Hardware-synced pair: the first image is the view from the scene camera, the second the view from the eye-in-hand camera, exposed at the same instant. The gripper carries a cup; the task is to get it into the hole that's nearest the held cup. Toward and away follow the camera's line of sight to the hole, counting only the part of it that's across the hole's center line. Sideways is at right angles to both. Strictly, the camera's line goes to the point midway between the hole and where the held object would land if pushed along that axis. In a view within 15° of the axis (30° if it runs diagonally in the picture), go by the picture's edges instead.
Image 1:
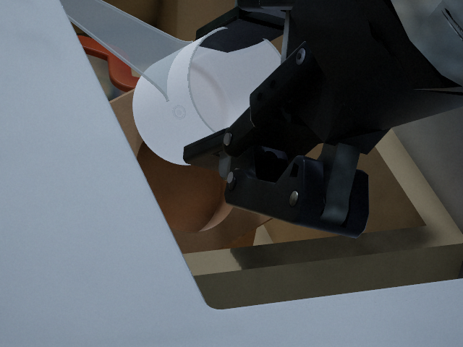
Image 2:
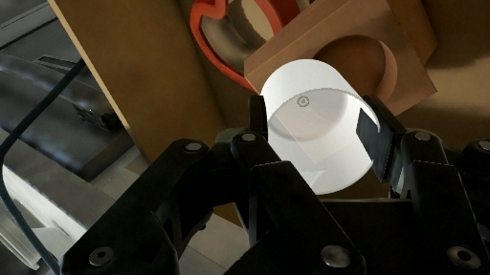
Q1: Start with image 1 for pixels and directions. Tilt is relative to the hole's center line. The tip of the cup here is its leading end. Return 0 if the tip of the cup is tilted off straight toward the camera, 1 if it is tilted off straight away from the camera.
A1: 0

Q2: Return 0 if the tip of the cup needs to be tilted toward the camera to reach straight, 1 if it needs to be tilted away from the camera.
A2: 1

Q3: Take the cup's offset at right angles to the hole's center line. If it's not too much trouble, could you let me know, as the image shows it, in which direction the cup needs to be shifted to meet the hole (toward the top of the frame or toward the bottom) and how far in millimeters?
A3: Toward the bottom of the frame, 24.7 mm

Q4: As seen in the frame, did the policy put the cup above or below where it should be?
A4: Above

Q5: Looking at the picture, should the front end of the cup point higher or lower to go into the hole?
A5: lower

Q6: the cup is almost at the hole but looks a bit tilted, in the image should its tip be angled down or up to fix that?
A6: its tip should be angled down.
